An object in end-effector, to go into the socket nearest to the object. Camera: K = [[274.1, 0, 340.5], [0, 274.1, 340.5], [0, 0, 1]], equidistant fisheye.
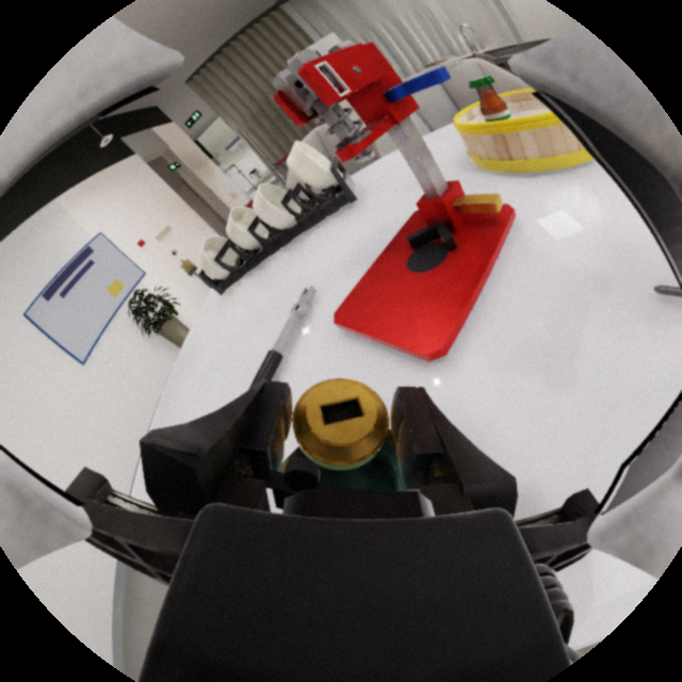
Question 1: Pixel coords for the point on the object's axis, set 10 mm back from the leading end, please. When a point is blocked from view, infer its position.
[341, 417]
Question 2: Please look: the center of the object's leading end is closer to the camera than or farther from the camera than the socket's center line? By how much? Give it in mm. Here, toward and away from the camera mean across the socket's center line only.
26.9 mm farther
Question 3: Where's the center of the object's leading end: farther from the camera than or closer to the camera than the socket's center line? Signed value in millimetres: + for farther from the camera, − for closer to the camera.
+26.9
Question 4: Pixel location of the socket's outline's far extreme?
[341, 441]
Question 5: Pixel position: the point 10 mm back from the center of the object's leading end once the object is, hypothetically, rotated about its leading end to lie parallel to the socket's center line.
[338, 415]
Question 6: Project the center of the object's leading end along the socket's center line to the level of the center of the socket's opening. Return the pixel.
[341, 432]
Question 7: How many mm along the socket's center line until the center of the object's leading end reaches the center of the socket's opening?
6.6 mm
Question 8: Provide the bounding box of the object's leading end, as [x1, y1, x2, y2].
[294, 387, 385, 470]
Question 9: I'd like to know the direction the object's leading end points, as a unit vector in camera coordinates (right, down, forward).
[-0.04, 0.65, 0.76]
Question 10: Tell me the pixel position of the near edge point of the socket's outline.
[354, 532]
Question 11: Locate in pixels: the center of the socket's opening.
[347, 484]
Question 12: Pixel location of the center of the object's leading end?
[340, 426]
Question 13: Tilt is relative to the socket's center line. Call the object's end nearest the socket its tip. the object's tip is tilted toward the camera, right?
no
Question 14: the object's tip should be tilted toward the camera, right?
yes
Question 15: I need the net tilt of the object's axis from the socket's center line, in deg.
8
